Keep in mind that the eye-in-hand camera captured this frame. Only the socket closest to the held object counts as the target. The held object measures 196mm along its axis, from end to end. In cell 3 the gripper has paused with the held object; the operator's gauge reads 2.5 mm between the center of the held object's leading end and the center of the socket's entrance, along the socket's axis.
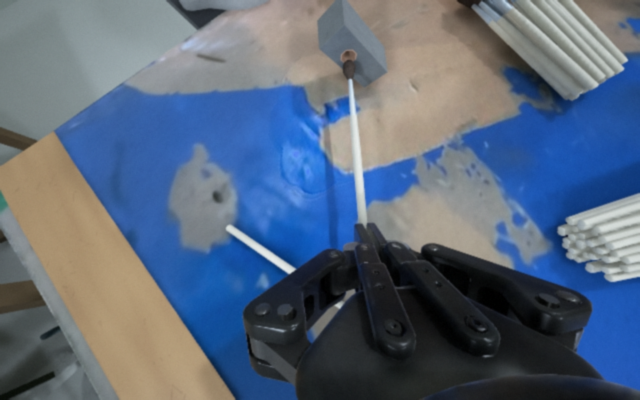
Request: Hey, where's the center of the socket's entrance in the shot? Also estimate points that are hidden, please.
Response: (348, 56)

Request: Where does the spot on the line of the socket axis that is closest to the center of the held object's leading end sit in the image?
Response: (348, 59)

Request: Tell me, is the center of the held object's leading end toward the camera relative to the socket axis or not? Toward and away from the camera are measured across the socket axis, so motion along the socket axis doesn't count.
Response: no

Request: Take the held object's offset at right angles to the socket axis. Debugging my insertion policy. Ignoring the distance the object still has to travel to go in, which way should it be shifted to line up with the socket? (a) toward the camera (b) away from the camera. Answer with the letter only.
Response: a

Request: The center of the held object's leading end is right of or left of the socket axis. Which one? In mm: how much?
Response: left, 0.5 mm

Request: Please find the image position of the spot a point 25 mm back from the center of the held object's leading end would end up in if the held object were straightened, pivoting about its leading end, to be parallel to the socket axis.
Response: (350, 84)

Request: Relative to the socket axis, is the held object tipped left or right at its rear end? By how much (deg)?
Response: 0°

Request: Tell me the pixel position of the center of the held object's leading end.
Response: (348, 62)

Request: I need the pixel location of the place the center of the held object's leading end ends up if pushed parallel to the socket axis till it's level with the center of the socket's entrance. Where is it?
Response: (348, 60)
